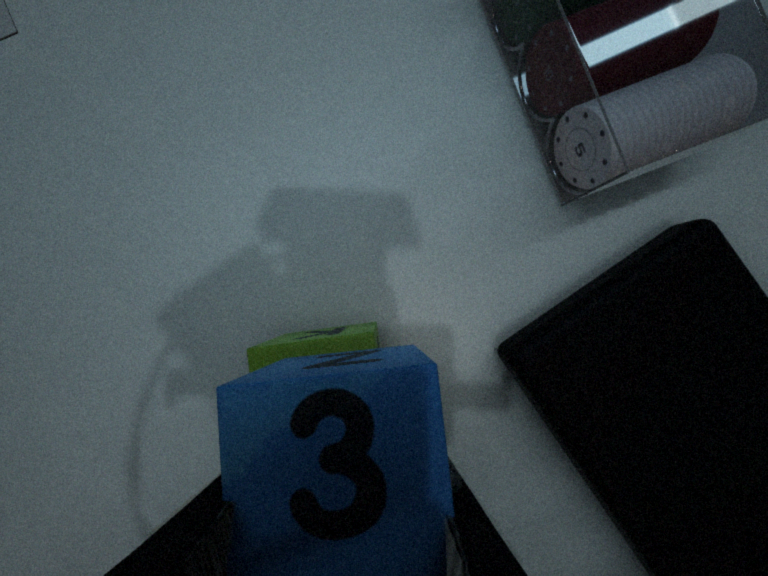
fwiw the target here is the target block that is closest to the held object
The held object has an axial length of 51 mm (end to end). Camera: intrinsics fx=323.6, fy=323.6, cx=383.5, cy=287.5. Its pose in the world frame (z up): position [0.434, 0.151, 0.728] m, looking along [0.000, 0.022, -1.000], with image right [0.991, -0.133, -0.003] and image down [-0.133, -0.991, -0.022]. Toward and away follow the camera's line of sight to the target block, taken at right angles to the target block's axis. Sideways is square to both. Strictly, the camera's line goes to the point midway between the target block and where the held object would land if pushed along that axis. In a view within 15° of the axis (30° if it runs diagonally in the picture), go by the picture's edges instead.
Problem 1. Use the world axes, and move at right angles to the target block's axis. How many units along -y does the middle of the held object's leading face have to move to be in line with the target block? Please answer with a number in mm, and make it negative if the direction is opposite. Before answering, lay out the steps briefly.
Move right ≈ -15.6 mm, along [0.86, -0.51, 0.00]
Move to the far side ≈ 2.6 mm, along [-0.51, -0.86, 0.00]
y: -15.6 × -0.51 + 2.6 × -0.86 = 5.7 mm
Answer: -5.7

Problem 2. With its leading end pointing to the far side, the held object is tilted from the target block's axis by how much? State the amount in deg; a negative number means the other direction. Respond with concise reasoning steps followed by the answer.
If it were straight, the held object would be seen about 21° from end-on
It's seen about 17° from end-on
Its tail end leans 21 - 17 = 4° to the near side, so its leading end points to the far side
Answer: 4

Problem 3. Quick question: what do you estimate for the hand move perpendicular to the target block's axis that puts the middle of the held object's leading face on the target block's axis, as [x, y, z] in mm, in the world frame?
[-14.7, 5.7, 0.0]

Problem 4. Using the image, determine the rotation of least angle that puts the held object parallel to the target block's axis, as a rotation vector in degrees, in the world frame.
[4, -1, 0]

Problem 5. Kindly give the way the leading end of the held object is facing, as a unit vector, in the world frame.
[-0.02, -0.07, -1.00]

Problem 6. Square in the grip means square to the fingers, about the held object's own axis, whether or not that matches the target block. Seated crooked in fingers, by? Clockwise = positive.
-9°

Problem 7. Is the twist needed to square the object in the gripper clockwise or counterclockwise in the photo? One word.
clockwise

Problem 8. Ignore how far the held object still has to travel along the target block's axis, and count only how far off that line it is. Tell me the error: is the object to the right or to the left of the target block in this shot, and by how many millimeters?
To the right, 15.6 millimeters

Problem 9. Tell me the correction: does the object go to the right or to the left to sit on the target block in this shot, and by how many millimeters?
To the left, 15.6 millimeters

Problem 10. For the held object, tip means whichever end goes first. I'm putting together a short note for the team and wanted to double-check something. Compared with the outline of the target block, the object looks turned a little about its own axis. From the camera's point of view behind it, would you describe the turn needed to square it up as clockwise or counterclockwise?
Counterclockwise

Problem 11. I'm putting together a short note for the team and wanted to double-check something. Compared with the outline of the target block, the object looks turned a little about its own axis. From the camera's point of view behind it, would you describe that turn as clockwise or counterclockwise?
Clockwise

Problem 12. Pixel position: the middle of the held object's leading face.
[355, 418]

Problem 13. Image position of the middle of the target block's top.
[317, 403]

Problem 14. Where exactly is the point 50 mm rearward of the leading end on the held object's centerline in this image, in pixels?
[337, 491]

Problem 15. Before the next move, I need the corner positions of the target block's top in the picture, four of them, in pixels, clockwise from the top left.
[245, 348], [374, 330], [391, 458], [260, 476]

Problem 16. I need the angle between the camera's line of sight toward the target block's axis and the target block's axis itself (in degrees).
21°

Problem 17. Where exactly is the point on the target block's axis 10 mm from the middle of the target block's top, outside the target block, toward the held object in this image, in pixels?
[312, 412]

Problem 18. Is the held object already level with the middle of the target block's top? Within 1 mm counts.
No

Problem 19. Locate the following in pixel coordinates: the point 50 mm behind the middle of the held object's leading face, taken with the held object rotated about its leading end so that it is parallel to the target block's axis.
[334, 508]

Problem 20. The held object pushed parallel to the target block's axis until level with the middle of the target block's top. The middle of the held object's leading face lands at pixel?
[357, 412]

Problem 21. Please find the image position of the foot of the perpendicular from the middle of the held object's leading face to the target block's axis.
[314, 408]
